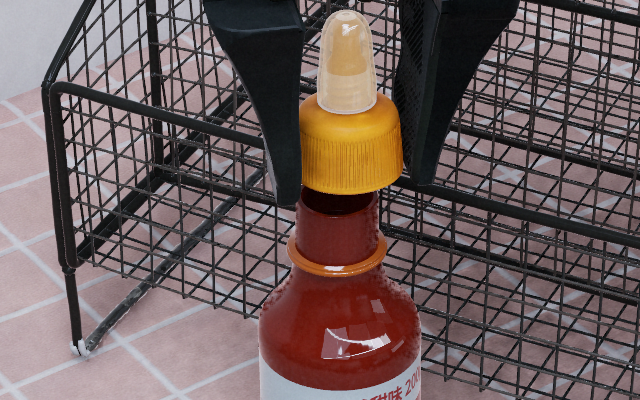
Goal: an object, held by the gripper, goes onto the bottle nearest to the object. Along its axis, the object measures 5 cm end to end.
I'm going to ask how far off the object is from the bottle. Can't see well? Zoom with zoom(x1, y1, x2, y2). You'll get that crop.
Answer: zoom(140, 0, 520, 380)
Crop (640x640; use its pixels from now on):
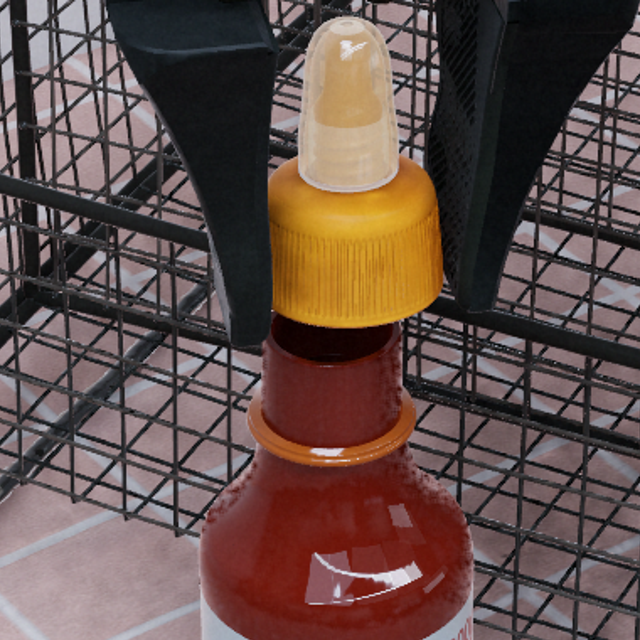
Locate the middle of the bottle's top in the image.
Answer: [331, 328]
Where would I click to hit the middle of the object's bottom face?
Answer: [349, 284]
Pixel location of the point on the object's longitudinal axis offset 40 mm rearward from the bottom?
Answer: [344, 73]
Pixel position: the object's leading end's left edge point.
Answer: [255, 286]
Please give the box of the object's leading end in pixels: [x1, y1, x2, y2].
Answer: [255, 241, 443, 329]
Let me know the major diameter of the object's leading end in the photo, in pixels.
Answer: 188 px
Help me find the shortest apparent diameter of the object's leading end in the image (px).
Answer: 88 px
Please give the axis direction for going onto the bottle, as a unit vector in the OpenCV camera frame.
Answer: [0.01, 0.83, 0.55]
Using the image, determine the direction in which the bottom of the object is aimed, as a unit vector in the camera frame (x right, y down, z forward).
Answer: [0.03, 0.88, 0.48]
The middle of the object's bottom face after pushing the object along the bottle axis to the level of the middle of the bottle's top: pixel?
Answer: [349, 344]
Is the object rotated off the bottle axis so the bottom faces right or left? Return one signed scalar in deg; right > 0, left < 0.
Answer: 1
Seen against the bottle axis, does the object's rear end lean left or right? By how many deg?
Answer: Left, 1 degree
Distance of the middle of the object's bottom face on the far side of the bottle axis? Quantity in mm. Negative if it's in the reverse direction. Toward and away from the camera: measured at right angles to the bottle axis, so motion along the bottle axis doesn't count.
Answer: -5.0
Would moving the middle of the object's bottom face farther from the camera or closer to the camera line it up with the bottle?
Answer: Farther
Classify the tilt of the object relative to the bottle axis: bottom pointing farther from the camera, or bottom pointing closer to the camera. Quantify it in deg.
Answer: Closer, 5 degrees
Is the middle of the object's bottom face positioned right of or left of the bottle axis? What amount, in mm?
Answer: Right, 3.1 mm
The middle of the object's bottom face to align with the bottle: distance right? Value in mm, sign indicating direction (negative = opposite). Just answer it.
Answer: -3.1
